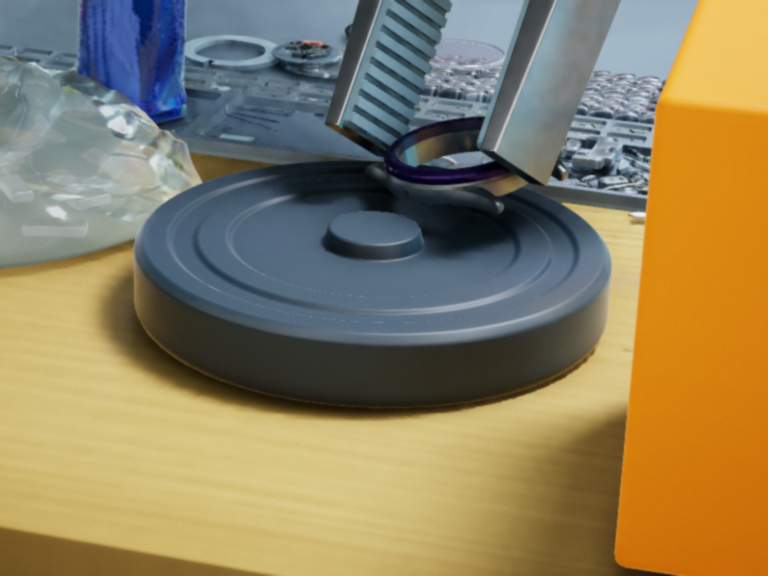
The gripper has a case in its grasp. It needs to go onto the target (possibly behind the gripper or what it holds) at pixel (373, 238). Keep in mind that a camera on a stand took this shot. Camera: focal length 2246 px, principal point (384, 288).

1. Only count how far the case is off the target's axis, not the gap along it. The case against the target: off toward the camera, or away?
away

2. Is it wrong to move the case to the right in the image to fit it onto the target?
Yes

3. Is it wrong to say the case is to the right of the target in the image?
No

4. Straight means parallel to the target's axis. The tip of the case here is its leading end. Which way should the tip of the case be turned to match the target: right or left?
Left

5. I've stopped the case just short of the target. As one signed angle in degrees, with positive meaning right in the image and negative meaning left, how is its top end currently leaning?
-10°

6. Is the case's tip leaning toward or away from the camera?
It's leaning away from the camera.

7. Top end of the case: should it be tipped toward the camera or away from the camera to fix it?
away

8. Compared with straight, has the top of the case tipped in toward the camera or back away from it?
It has tipped 2 degrees in toward the camera.
